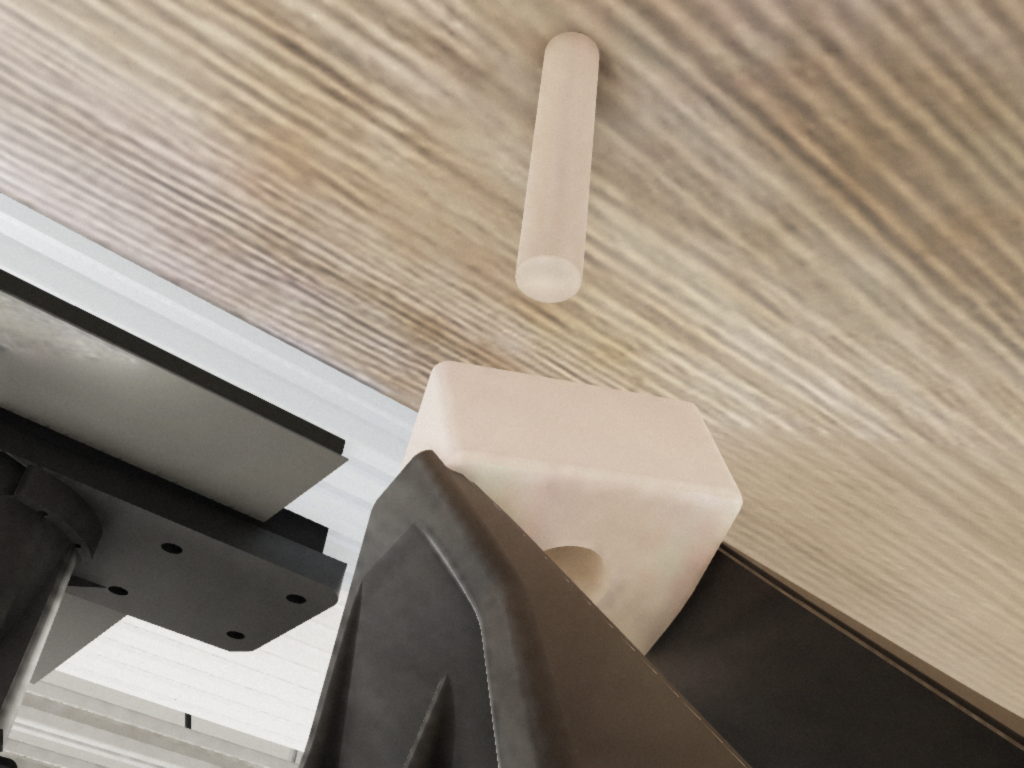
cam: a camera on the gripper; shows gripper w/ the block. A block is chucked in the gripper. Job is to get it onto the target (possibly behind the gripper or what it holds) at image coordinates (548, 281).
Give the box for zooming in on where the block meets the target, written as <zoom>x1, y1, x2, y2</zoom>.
<zoom>320, 160, 860, 700</zoom>
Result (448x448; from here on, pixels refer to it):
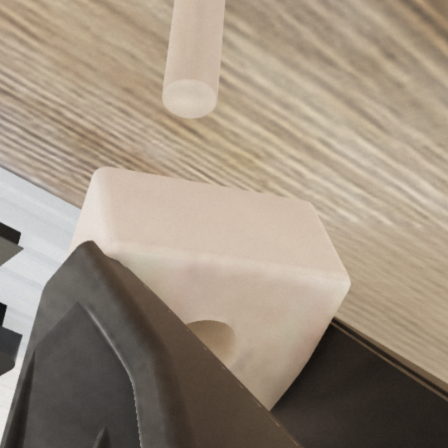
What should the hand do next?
Tilt the block's rear end 14° to the left and 17° away from the viewer, pivoting on its leading end. Move the block 0.6 mm to the left and 0.6 mm toward the viewer. Then slide it straight on.
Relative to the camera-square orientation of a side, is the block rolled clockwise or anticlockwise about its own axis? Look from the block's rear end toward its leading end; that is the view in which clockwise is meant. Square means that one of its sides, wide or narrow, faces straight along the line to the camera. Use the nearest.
clockwise
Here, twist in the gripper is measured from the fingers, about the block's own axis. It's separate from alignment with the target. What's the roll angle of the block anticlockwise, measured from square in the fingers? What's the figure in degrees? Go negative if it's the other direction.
10
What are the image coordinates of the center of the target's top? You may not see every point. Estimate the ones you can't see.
(189, 100)
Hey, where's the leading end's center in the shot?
(175, 268)
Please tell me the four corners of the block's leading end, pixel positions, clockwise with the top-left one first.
(96, 162), (316, 201), (239, 354), (40, 332)
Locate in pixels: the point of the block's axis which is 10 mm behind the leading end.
(189, 321)
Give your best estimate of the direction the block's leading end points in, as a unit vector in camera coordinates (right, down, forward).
[-0.16, -0.58, 0.80]
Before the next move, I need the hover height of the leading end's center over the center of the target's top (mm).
30.5
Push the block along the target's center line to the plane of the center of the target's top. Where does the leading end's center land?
(192, 103)
